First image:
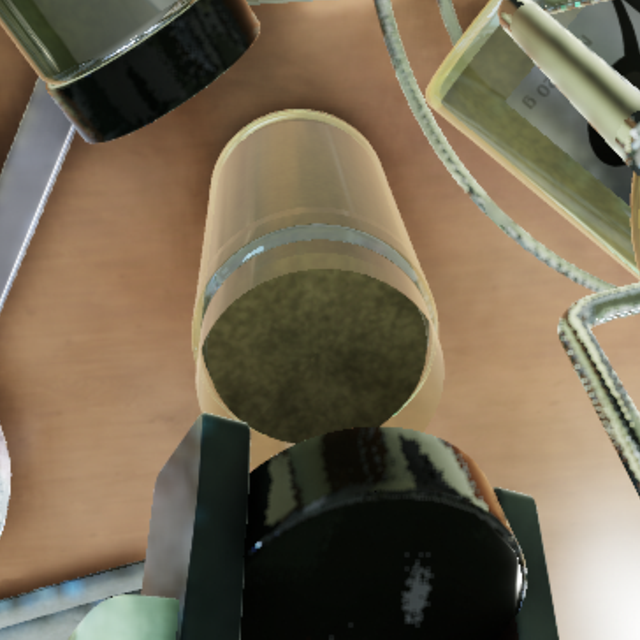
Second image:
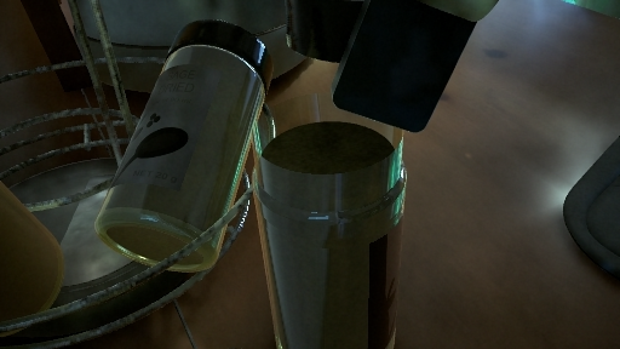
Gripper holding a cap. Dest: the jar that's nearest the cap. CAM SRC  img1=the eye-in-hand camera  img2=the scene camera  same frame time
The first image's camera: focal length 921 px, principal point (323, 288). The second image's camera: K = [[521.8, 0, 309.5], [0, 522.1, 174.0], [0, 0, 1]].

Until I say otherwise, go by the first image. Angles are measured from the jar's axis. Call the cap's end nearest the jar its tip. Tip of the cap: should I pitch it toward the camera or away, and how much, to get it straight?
Away, 5°
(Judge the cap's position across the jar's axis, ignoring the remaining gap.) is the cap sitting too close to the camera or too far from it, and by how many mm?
too far from the camera, 16 mm
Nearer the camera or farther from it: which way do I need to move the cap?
Nearer the camera.
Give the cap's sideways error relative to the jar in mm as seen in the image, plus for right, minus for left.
+2 mm
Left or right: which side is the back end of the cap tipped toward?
Right
